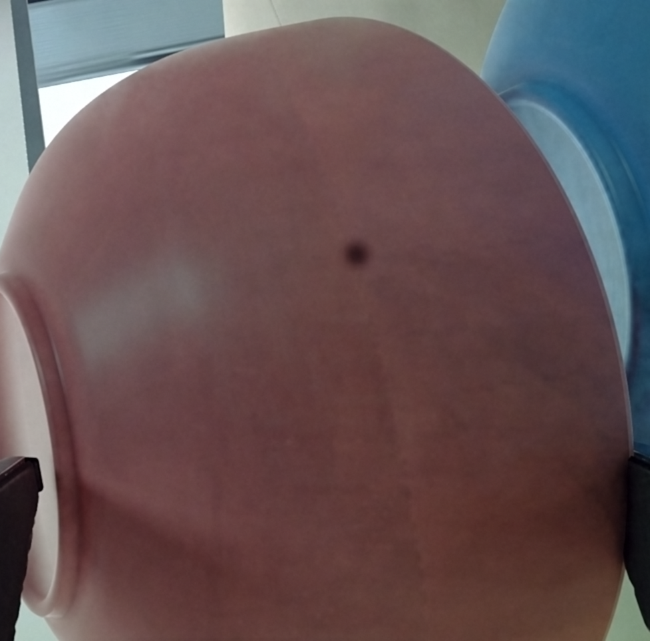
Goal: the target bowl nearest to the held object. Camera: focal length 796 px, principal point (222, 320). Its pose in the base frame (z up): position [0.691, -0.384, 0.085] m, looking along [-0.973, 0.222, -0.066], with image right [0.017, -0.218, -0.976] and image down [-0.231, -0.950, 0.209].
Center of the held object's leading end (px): (313, 389)
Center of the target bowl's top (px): (529, 266)
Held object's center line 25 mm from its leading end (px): (196, 410)
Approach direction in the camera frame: [0.98, -0.21, 0.07]
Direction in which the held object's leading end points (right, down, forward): [0.88, -0.11, 0.47]
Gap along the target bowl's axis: 31 mm
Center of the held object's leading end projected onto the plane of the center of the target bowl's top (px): (469, 354)
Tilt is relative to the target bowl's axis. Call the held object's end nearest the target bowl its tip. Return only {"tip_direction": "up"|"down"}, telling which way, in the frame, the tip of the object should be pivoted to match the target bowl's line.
{"tip_direction": "up"}
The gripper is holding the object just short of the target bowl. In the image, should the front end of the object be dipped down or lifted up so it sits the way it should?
up
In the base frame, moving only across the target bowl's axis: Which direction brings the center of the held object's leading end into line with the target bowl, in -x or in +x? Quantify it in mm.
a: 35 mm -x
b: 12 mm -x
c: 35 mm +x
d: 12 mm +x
c
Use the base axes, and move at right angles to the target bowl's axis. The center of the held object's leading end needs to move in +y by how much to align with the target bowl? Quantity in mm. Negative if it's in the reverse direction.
7
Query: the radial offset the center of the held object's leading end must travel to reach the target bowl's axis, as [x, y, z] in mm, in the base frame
[35.0, 7.2, 0.0]
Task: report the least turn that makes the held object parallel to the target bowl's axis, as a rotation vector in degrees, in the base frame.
[-1, -24, 0]
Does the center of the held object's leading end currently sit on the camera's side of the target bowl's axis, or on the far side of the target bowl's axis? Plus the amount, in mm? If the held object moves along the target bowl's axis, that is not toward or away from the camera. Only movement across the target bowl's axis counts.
33 mm to the far side
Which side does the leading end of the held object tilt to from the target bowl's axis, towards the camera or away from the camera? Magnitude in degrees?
24° away
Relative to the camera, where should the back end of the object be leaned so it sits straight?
Away from the camera
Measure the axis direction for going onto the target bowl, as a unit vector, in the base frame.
[0.00, 0.00, -1.00]
